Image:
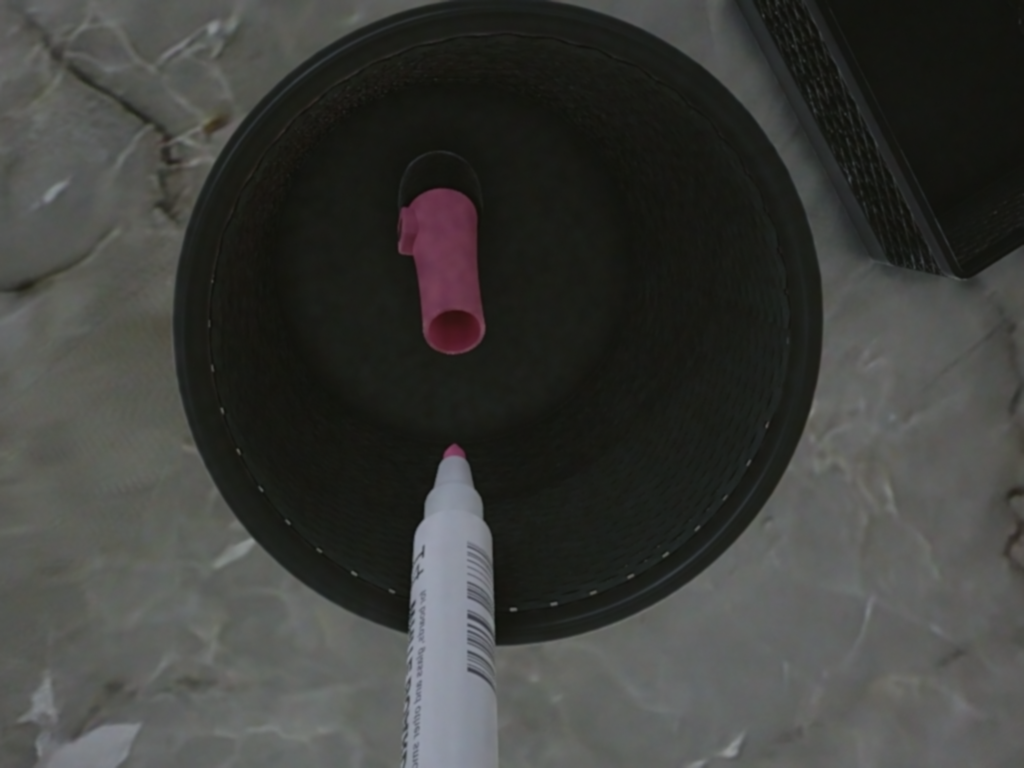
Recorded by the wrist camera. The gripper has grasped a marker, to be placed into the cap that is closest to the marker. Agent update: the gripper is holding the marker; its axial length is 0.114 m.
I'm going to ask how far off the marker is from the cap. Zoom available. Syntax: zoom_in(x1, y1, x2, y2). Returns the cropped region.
zoom_in(170, 260, 630, 720)
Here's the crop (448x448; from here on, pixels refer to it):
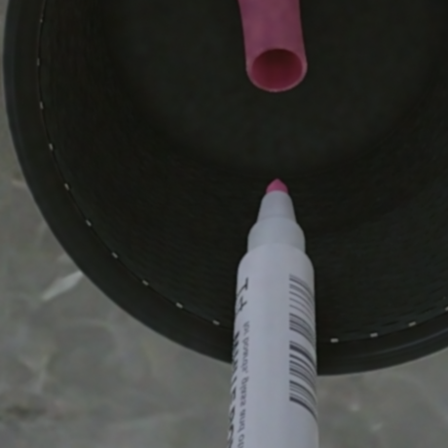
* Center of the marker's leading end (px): (277,181)
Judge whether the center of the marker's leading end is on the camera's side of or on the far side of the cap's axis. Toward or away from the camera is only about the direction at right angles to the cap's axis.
Far side
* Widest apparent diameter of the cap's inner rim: 51 px
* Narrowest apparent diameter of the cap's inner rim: 40 px
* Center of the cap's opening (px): (277,68)
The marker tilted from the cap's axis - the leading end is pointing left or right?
Right
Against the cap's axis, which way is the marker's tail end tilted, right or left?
Left
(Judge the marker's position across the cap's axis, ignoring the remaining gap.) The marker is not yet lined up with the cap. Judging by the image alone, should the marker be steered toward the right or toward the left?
Toward the right
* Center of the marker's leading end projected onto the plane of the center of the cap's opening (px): (266,76)
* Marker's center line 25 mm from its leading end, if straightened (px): (289,299)
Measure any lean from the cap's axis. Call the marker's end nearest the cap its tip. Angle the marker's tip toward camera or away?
toward
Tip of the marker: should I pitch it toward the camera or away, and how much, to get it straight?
Toward, 11°
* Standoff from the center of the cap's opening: 27.5 mm
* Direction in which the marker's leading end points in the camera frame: [-0.03, -0.50, 0.87]
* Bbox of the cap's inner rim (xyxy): [251, 48, 302, 88]
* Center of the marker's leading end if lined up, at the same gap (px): (289,173)
